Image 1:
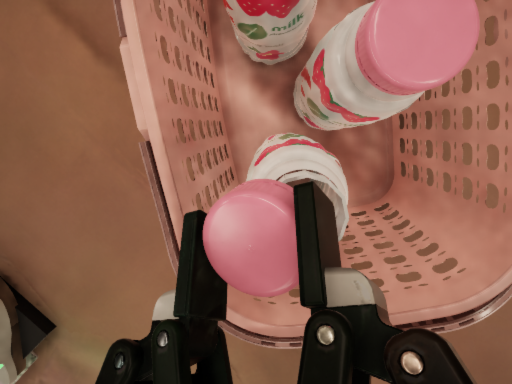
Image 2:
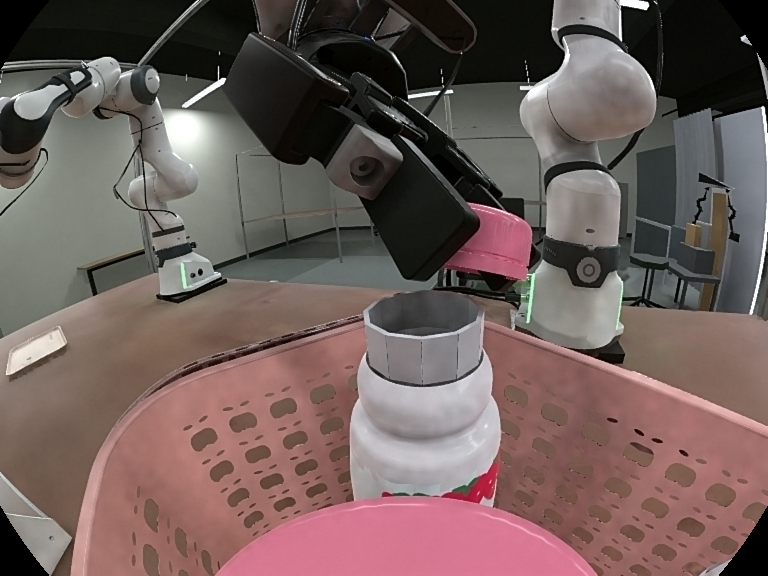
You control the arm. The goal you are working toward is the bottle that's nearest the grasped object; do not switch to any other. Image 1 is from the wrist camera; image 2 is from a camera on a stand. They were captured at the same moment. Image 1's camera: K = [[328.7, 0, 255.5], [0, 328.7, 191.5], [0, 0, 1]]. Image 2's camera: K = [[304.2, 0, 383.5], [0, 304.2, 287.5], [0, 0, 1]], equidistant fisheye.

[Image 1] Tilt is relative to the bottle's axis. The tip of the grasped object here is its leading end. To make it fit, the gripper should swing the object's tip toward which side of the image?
Left
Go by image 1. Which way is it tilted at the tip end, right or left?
right
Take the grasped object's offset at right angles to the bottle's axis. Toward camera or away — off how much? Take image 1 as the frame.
0.7 mm away from the camera.
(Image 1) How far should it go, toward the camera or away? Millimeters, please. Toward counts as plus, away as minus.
+0.7 mm
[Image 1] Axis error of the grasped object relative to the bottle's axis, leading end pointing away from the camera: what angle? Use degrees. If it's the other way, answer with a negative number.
-5
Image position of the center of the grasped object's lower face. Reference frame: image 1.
[267, 229]
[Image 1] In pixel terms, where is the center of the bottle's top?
[305, 216]
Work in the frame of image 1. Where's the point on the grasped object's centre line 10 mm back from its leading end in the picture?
[257, 240]
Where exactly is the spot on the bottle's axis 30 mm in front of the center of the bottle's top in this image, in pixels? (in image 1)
[314, 241]
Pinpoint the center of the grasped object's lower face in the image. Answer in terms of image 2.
[461, 269]
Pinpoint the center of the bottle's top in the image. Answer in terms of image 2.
[423, 309]
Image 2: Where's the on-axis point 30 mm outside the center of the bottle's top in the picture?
[418, 200]
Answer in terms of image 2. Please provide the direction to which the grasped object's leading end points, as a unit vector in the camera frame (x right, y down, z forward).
[-0.17, 0.98, 0.07]
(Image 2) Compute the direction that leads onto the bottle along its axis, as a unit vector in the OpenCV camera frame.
[0.07, 0.95, 0.31]
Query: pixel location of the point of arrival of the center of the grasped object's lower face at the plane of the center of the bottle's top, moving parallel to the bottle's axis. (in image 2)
[460, 296]
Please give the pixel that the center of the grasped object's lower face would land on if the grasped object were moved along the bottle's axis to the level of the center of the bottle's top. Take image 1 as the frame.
[267, 223]
